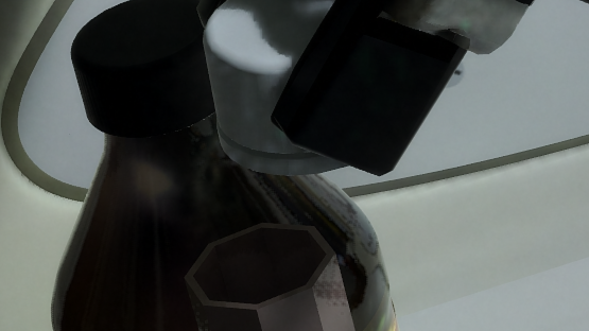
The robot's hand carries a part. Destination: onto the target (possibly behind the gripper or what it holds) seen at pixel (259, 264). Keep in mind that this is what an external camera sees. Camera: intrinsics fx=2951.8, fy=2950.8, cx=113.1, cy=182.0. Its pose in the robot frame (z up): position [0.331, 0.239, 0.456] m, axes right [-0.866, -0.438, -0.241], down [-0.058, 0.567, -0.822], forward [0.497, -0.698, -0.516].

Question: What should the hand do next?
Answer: Swing the part's upper end 2.7 deg to the left, pivoting on its lower end. Move the part 1.4 cm to the left and 0.1 cm further from the camera. Then push it straight on.
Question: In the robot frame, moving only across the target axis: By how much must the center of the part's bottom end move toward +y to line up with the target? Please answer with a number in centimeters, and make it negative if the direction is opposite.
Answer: 0.7
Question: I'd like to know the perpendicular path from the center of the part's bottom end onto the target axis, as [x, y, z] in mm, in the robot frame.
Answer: [13.0, 6.5, 0.0]
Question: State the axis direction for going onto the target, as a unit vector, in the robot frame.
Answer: [0.00, 0.00, -1.00]
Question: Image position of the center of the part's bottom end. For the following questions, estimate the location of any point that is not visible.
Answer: [314, 123]
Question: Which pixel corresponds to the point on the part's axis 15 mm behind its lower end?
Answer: [299, 44]
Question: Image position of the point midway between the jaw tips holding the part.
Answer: [284, 100]
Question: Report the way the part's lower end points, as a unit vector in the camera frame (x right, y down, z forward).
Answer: [0.20, 0.83, 0.52]
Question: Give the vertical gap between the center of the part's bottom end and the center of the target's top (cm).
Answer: 2.5 cm
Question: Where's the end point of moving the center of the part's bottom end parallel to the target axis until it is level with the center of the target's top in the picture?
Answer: [344, 247]
